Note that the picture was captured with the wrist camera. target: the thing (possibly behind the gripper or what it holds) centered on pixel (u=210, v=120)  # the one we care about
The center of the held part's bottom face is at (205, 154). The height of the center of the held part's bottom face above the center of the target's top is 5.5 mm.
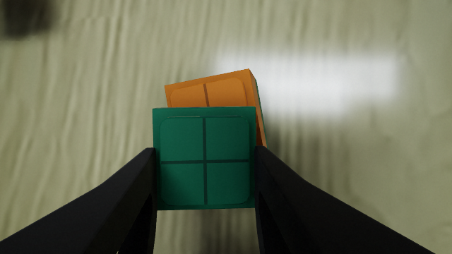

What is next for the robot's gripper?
Tilt the held part's back end 11.7° to the left and 5.5° toward the top of the picture, pivoting on its leading end. Roll it 9.3° anticlockwise, as seen from its back end. Move the held part 11.6 mm toward the top of the picture. Then guide it straight on.
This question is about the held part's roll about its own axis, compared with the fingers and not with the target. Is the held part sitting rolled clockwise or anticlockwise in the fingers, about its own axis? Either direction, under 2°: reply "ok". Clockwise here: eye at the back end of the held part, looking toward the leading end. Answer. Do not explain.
ok
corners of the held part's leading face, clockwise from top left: (156, 107), (252, 105), (253, 200), (158, 202)
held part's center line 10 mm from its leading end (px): (205, 159)
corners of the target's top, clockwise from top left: (167, 89), (242, 74), (255, 152), (179, 165)
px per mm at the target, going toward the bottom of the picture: 2.9
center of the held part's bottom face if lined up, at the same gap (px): (207, 119)
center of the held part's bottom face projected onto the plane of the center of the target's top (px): (209, 153)
